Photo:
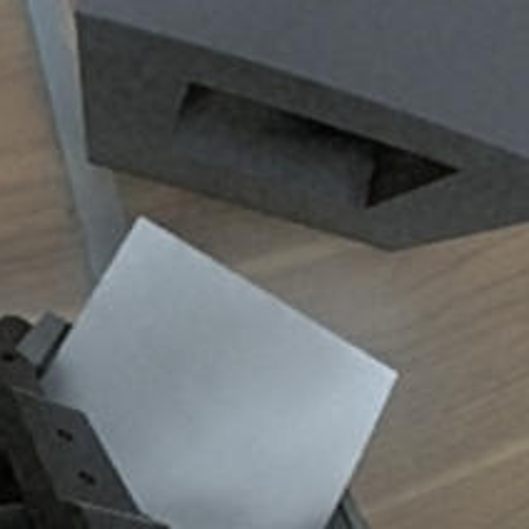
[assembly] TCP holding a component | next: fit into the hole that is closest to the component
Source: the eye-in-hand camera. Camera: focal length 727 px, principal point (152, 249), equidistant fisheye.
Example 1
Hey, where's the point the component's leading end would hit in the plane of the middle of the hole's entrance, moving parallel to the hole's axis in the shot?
(275, 147)

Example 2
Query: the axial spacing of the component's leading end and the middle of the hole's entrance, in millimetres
46.1 mm

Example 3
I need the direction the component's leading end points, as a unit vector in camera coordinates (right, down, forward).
[0.48, -0.82, 0.30]

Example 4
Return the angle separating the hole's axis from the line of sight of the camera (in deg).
74 deg

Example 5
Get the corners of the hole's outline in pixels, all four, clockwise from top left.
(190, 80), (463, 170), (364, 209), (163, 148)

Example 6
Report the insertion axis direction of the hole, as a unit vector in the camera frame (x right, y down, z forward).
[0.27, -0.96, 0.10]

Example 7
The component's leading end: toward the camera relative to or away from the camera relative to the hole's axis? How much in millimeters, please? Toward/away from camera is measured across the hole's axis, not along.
Unclear from this view: somewhere between 9.0 mm toward and 1.0 mm away. A closer look or another angle would help.

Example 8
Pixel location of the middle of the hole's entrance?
(294, 156)

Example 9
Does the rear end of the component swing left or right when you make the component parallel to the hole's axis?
Right

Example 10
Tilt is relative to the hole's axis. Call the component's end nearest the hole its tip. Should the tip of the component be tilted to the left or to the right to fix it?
The tip should be tilted to the left.

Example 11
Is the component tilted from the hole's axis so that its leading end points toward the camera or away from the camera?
Away

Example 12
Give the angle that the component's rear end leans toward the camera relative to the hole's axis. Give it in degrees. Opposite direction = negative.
+14

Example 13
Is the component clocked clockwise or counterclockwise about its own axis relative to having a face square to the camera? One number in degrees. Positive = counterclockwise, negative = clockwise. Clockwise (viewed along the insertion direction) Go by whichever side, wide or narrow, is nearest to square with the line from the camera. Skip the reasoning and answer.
-11

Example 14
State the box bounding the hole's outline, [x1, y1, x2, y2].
[163, 80, 463, 209]
